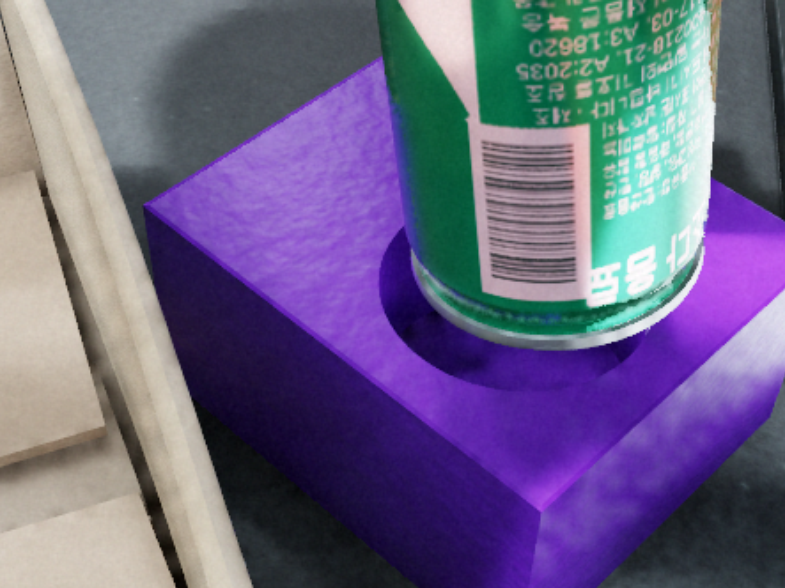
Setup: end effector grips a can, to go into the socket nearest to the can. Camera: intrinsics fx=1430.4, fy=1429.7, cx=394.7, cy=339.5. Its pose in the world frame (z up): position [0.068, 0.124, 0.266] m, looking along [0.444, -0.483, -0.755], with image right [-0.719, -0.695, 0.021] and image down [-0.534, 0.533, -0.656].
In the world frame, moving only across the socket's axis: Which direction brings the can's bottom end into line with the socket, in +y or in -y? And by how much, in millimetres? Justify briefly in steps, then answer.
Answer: Move right ≈ -6.3 mm, along [-0.82, -0.57, 0.00]
Move away from the camera ≈ 15.5 mm, along [0.57, -0.82, 0.00]
y: -6.3 × -0.57 + 15.5 × -0.82 = -9.1 mm
Answer: -y, 9.1 mm
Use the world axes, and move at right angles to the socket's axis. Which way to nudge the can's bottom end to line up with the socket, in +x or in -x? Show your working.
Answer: Move right ≈ -6.3 mm, along [-0.82, -0.57, 0.00]
Move away from the camera ≈ 15.5 mm, along [0.57, -0.82, 0.00]
x: -6.3 × -0.82 + 15.5 × 0.57 = 14.0 mm
Answer: +x
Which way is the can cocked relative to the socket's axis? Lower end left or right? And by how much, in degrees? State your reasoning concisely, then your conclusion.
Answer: Lower end at (555, 249)
50 mm back along its center line: (547, 5)
If it were straight, that would be at (590, 18)
The difference has a component of 44.4 px left
At about 6.55 px/mm, that's 44.4 / 6.55 = 6.8 mm
Its back end leans asin(6.8 / 50) = 8° that way, so its lower end points right
Answer: Right, 8 deg
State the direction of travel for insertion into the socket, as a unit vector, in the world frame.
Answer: [0.00, 0.00, -1.00]
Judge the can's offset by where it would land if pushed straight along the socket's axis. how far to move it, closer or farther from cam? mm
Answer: farther, 15.5 mm
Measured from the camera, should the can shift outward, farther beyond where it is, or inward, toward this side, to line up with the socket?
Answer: Outward
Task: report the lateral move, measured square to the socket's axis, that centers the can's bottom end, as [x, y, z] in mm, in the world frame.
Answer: [14.0, -9.1, 0.0]
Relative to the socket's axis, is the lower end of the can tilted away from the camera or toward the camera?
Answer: Toward
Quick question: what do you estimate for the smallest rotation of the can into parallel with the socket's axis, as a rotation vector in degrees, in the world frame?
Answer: [2, -8, 0]
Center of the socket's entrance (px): (517, 283)
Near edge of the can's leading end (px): (541, 352)
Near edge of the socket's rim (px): (501, 389)
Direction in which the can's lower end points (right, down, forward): [0.10, 0.71, 0.70]
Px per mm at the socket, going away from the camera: 3.6
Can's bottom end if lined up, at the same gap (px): (529, 186)
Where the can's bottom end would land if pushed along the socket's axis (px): (541, 345)
